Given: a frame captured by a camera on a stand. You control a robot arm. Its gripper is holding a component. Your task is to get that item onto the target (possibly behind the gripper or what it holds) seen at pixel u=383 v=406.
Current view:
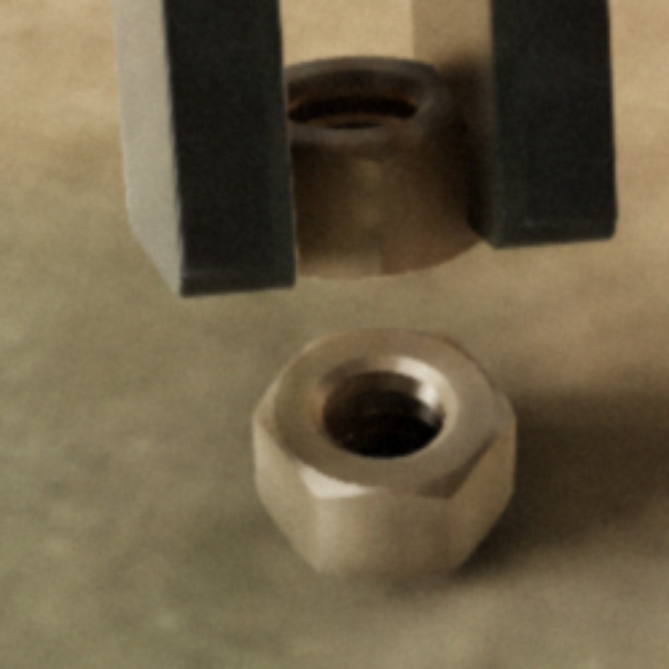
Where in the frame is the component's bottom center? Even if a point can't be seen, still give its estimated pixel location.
(355, 232)

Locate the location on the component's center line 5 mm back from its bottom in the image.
(353, 156)

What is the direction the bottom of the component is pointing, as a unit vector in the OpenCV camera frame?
[0.13, 0.90, 0.41]

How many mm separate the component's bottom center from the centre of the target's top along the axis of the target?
18 mm

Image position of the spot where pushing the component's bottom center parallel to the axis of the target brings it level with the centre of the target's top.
(358, 430)

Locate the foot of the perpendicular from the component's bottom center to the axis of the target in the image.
(382, 208)

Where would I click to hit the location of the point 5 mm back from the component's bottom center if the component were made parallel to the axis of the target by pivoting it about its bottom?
(354, 173)

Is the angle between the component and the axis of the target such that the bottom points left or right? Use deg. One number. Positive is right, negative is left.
1

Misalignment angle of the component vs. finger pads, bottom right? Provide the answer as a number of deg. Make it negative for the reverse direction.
0

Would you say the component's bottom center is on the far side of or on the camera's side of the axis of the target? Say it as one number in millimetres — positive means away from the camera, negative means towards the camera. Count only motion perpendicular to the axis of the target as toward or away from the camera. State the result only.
-2

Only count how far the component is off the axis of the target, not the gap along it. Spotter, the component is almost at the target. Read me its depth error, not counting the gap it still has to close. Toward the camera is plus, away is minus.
+2 mm

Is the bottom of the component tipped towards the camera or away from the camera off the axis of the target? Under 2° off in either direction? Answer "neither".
Towards

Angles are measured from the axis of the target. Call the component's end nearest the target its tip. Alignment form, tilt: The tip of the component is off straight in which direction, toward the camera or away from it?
The tip is off straight by 21° toward the camera.

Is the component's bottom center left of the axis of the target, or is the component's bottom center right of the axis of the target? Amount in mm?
Left, 2 mm
